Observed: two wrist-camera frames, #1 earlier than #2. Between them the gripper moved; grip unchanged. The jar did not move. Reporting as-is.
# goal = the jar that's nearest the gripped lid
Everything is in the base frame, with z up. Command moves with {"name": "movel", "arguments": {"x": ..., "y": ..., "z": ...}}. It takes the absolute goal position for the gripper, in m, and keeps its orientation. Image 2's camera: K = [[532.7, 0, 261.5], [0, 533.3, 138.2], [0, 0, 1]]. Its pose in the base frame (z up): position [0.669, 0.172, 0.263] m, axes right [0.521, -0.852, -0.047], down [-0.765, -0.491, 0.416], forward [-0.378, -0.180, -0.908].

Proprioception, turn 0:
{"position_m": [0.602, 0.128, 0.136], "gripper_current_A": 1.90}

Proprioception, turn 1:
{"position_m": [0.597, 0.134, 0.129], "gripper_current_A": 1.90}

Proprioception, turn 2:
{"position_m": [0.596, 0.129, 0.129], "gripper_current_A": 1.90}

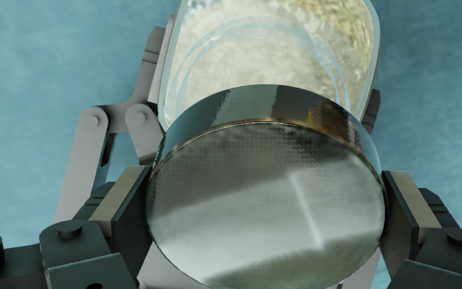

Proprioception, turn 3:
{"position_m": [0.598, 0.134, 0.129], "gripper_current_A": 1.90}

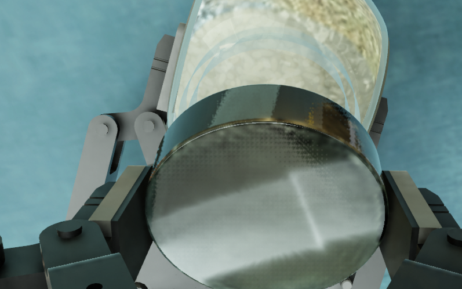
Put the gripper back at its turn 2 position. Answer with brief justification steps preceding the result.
Now at [0.598, 0.134, 0.129]
Move by [-0.002, -0.005, 0.000]
x: 0.598 - 0.002 = 0.596
y: 0.134 - 0.005 = 0.129
z: 0.129 + 0.000 = 0.129
So: {"name": "movel", "arguments": {"x": 0.596, "y": 0.129, "z": 0.129}}
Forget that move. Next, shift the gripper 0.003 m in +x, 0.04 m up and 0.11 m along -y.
{"name": "movel", "arguments": {"x": 0.601, "y": 0.024, "z": 0.169}}
